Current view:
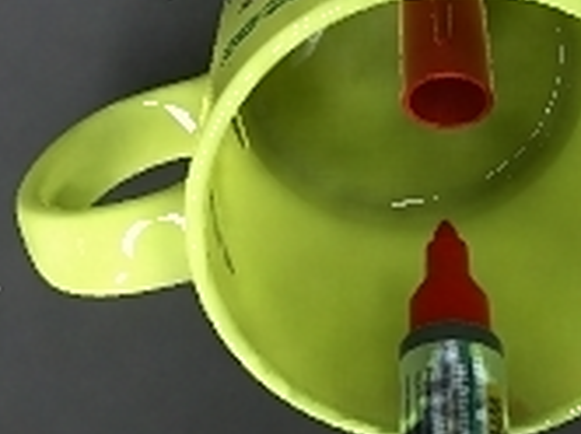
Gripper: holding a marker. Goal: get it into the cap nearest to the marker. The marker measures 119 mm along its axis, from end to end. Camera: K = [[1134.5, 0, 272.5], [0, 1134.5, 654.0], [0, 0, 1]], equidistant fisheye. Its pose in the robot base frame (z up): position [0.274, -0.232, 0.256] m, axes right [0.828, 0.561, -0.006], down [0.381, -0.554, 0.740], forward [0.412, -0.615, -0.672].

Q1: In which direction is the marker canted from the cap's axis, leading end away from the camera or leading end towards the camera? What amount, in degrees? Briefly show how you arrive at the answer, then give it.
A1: If it were straight, the marker would be seen about 57° from end-on
It's seen about 54° from end-on
Its back end leans 57 - 54 = 3° towards the camera, so its leading end points away from the camera
Answer: away, 3 deg
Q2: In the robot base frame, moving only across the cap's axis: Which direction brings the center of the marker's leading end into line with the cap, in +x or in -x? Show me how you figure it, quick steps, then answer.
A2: Move right ≈ 1.8 mm, along [0.75, 0.66, 0.10]
Move away from the camera ≈ 2.5 mm, along [0.61, -0.61, -0.51]
x: 1.8 × 0.75 + 2.5 × 0.61 = 2.9 mm
Answer: +x
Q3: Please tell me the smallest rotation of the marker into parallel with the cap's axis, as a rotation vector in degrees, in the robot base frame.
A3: [3, 2, 0]
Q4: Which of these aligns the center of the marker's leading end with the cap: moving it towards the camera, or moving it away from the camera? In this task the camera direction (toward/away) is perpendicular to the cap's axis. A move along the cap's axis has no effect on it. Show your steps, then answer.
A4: Leading end at (445, 220), cap at (448, 102)
Gap along the axis ≈ 30.0 mm
Pushed straight in, it lands at (438, 94)
Its miss has a component of 8.0 px towards the camera
Scale that way ≈ 3.17 px/mm
Offset = 8.0 / 3.17 = 2.5 mm
Answer: away
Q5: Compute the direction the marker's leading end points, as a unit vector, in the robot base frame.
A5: [-0.24, 0.40, -0.88]
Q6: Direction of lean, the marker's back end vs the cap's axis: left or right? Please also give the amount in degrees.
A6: 0 deg
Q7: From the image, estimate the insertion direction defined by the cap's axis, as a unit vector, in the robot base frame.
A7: [-0.27, 0.44, -0.86]
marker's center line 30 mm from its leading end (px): (451, 364)
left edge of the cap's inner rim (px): (409, 103)
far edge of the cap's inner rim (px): (449, 125)
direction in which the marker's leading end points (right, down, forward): [0.03, -0.97, 0.25]
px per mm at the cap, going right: 5.2
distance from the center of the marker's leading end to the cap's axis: 3.1 mm
